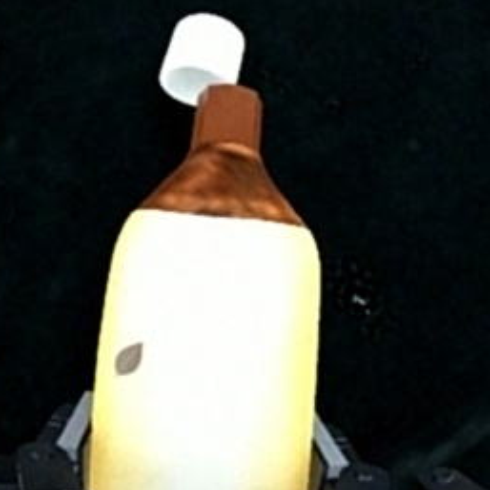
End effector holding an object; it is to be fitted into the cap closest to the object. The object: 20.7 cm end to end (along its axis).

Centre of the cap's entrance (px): (196, 86)
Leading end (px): (230, 99)
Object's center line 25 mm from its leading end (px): (223, 164)
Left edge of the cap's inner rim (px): (164, 78)
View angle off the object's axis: 61°
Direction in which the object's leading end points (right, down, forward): [0.07, -0.90, 0.43]
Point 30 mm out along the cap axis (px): (177, 156)
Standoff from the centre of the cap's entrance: 0.70 cm
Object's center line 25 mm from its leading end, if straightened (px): (216, 161)
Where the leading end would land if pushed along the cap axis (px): (233, 84)

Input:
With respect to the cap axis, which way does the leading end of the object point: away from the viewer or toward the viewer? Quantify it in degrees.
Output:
2° toward

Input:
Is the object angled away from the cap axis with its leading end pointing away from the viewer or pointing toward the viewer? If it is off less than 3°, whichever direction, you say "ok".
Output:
ok

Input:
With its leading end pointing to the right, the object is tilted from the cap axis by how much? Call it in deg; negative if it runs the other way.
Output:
-6

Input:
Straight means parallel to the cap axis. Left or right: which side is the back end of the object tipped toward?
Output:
Right

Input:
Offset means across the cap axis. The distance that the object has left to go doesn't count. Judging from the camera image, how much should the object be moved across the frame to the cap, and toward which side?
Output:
13.5 mm toward the left

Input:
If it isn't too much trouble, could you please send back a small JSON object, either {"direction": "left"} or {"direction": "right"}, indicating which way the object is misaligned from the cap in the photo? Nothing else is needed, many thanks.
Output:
{"direction": "right"}

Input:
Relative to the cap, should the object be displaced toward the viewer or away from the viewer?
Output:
Away from the viewer
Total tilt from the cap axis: 6°
